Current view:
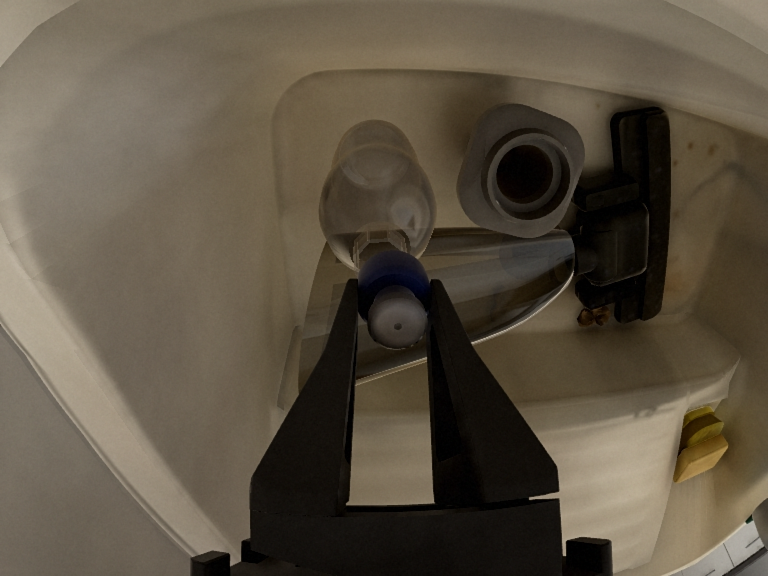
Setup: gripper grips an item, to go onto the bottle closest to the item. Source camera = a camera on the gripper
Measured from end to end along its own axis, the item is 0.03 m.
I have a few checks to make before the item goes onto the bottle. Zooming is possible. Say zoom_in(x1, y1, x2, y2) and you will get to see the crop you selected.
zoom_in(330, 190, 480, 340)
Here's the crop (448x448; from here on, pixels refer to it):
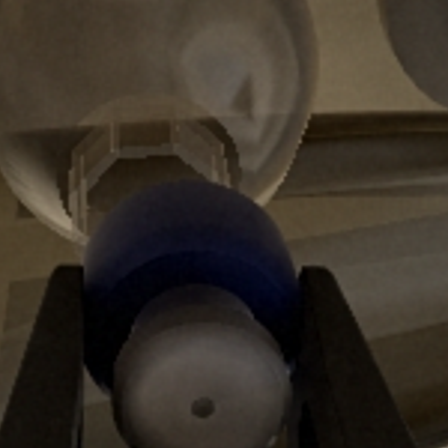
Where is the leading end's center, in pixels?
[186, 280]
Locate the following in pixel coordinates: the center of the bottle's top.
[151, 218]
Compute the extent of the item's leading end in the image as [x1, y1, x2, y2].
[79, 180, 291, 372]
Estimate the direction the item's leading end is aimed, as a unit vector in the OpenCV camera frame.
[-0.04, -0.44, 0.90]
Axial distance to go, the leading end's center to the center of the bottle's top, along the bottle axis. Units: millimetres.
3.3 mm
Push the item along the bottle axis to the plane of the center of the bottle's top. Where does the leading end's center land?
[184, 266]
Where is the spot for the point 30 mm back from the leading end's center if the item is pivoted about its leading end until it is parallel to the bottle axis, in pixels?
[201, 431]
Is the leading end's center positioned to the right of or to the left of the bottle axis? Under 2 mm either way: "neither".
right
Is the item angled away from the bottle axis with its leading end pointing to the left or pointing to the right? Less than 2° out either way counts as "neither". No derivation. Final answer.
neither
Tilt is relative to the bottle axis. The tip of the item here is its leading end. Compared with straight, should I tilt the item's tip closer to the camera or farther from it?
Closer to the camera.
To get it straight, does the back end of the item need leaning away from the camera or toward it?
Away from the camera
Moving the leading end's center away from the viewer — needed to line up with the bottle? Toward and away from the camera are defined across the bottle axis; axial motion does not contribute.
no
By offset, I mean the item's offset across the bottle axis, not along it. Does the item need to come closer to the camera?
Yes.
